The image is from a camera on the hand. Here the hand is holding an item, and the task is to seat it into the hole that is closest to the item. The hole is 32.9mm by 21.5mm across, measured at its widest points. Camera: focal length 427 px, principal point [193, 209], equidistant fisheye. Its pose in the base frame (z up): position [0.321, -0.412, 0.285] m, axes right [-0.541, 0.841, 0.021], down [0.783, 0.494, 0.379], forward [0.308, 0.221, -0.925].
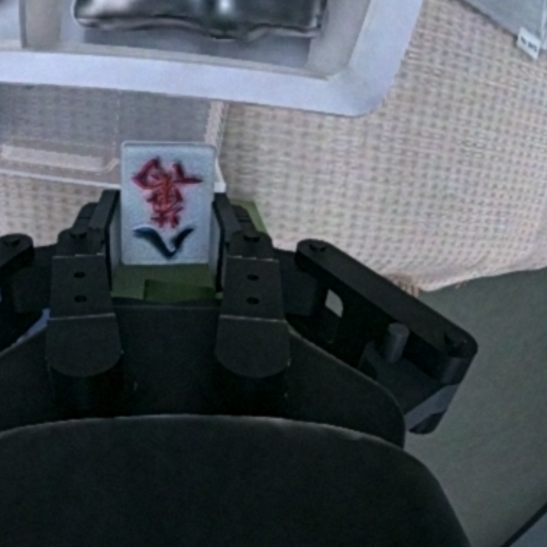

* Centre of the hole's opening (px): [181, 297]
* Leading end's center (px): [163, 256]
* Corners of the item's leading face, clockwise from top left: [120, 249], [200, 248], [211, 264], [121, 265]
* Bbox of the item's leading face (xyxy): [120, 248, 211, 265]
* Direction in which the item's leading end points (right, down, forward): [-0.03, 0.98, 0.19]
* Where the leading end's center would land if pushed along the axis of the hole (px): [156, 308]
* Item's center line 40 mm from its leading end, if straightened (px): [180, 153]
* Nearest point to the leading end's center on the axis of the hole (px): [190, 247]
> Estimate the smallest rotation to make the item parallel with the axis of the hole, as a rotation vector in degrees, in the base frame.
[-5, 11, -7]
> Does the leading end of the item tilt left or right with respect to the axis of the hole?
Right
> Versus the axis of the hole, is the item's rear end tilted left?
Yes
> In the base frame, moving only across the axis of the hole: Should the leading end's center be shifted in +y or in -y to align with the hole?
+y
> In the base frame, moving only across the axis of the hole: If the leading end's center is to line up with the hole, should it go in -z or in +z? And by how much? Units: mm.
-z, 11 mm
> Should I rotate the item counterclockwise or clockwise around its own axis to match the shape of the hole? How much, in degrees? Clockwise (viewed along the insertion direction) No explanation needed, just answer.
Clockwise, 8 degrees
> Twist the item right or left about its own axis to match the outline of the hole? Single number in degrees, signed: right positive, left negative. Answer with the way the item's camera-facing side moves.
-8
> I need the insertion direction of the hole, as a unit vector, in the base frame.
[0.92, 0.39, 0.00]
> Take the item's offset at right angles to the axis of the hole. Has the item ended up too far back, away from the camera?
No
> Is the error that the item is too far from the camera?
No
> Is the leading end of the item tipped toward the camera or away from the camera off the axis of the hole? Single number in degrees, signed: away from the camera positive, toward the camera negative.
-11
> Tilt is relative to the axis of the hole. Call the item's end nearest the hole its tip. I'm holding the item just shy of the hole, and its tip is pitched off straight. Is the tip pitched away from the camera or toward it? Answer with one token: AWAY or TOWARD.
TOWARD
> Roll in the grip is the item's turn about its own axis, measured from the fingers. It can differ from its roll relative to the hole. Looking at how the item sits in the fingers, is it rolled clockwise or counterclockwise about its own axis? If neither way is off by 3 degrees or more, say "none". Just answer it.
Counterclockwise
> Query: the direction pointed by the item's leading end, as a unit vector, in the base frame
[0.84, 0.50, 0.20]
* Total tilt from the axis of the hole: 14 degrees
